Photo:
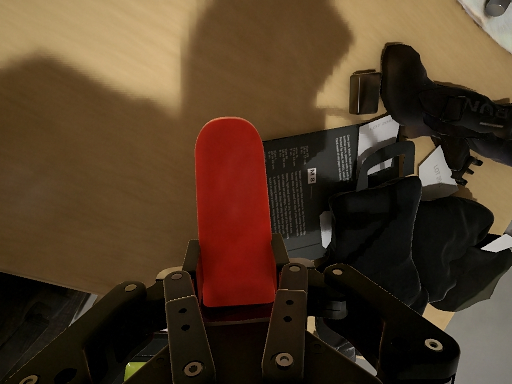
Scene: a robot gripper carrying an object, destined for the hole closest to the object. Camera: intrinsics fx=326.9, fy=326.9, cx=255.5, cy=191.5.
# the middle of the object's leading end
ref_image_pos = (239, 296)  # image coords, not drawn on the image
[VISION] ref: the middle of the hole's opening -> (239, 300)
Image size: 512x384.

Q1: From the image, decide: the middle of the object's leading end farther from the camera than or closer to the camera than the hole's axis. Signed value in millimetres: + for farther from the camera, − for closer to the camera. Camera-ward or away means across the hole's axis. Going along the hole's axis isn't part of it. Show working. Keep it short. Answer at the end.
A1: Leading end at (239, 296), hole at (239, 300)
Gap along the axis ≈ 4.8 mm
Pushed straight in, it lands at (239, 303)
Its miss has a component of 3.2 px closer to the camera
Scale that way ≈ 1.02 px/mm
Offset = 3.2 / 1.02 = 3.1 mm
=> -3.1
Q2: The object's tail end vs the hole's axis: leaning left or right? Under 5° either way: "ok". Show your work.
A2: Leading end at (239, 296)
50 mm back along its center line: (234, 220)
If it were straight, that would be at (235, 220)
The difference has a component of 0.5 px left
At about 1.8 px/mm, that's 0.5 / 1.8 = 0.3 mm
Its tail end leans asin(0.3 / 50) = 0° that way
=> ok
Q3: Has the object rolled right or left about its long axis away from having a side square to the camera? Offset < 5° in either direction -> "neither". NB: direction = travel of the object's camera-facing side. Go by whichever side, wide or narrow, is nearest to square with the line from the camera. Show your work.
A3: Across its leading end, its midline runs from (203, 298) to (274, 294)
Square to the camera, that would run from (203, 299) to (274, 293)
So it's rolled about 2° left
=> neither
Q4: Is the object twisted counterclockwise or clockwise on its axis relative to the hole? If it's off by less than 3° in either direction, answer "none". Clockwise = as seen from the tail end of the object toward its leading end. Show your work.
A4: Across its leading end, its midline runs from (203, 298) to (274, 294)
Matched to the hole, that would run from (204, 305) to (271, 287)
So it's rolled about 18° clockwise
=> clockwise
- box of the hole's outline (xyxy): [199, 283, 279, 319]
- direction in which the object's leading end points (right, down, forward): [0.04, 0.95, 0.32]
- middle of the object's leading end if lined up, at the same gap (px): (239, 293)
